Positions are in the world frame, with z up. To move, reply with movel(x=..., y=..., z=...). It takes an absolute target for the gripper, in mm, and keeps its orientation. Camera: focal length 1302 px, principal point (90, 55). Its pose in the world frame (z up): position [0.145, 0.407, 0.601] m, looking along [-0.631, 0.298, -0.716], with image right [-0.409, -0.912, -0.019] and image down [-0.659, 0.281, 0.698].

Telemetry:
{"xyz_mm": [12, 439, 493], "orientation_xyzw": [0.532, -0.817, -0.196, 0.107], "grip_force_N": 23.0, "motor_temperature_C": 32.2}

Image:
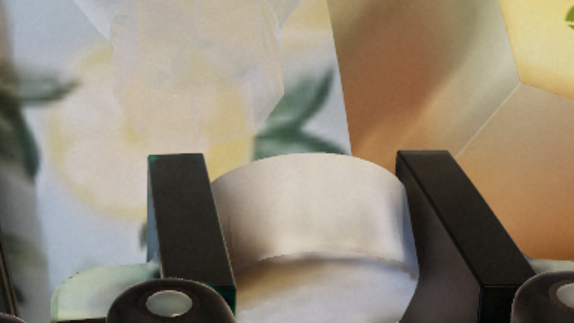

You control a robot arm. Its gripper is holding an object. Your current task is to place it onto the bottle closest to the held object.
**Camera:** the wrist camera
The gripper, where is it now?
[12, 439, 493]
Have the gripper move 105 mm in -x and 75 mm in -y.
movel(x=-93, y=364, z=493)
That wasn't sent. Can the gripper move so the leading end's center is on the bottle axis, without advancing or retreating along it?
movel(x=22, y=449, z=493)
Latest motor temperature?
32.2 C
